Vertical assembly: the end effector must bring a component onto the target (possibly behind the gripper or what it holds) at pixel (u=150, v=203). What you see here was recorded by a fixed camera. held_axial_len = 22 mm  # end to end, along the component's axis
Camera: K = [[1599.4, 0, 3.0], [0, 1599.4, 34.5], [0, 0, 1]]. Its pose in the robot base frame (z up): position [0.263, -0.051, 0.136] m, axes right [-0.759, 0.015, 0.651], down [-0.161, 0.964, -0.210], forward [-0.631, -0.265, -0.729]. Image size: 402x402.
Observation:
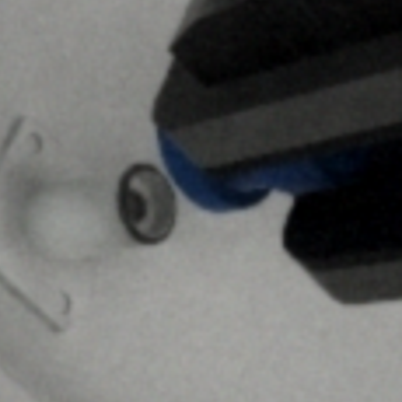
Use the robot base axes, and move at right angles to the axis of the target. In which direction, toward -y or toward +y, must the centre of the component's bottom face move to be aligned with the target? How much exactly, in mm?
+y, 4 mm
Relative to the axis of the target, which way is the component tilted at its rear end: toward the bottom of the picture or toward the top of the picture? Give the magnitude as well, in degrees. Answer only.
up, 1°
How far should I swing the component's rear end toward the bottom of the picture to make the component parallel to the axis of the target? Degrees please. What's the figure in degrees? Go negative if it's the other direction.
1
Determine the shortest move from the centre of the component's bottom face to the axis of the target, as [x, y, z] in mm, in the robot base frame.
[-4.5, 4.2, 0.0]
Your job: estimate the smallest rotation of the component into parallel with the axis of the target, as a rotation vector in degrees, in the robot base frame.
[-1, -2, 0]
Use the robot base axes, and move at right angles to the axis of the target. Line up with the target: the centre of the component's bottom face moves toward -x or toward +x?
-x
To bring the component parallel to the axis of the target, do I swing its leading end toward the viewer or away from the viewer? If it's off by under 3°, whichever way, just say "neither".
neither
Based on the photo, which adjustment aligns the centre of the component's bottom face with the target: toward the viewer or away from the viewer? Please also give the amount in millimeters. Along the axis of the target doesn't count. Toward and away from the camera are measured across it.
away, 3 mm
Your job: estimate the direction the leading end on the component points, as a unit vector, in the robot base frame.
[-0.03, 0.01, -1.00]
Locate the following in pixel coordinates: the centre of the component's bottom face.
(207,138)
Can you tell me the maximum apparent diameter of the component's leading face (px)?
153 px
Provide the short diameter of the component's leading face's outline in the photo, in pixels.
103 px
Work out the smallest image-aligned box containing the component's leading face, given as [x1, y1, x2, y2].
[152, 63, 259, 214]
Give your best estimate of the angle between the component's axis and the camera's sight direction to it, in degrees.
48°
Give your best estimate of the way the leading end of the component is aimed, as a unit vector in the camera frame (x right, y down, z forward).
[-0.63, 0.22, 0.75]
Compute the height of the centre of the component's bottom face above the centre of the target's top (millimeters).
12 mm
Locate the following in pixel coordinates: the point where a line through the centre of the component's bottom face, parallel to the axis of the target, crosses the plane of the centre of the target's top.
(117,158)
